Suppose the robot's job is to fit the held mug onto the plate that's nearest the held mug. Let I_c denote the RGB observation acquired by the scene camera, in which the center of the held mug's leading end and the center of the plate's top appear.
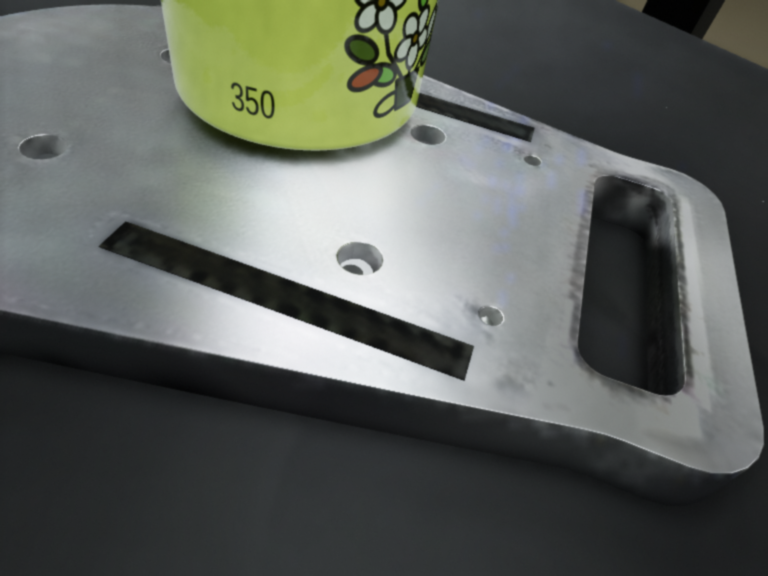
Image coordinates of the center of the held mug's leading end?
[300, 87]
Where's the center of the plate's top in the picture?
[302, 156]
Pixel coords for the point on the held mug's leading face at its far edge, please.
[302, 39]
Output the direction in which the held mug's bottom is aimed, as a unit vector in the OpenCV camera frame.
[-0.14, 0.67, 0.73]
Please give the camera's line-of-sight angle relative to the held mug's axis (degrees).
63°
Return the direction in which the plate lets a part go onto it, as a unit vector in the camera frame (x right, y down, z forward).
[-0.14, 0.65, 0.74]
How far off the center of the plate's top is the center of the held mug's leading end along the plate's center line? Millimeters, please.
5.8 mm
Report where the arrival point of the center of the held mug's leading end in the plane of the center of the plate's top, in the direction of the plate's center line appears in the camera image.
[300, 102]
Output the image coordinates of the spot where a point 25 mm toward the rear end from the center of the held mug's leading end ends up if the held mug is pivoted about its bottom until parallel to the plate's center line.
[302, 14]
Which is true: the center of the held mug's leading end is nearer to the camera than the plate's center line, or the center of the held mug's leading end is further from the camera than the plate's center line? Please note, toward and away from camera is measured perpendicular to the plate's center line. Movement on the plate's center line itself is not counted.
Further
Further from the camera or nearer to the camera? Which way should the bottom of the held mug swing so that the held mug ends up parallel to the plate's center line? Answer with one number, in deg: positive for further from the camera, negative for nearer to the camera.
2
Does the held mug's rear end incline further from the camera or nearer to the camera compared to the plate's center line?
Further
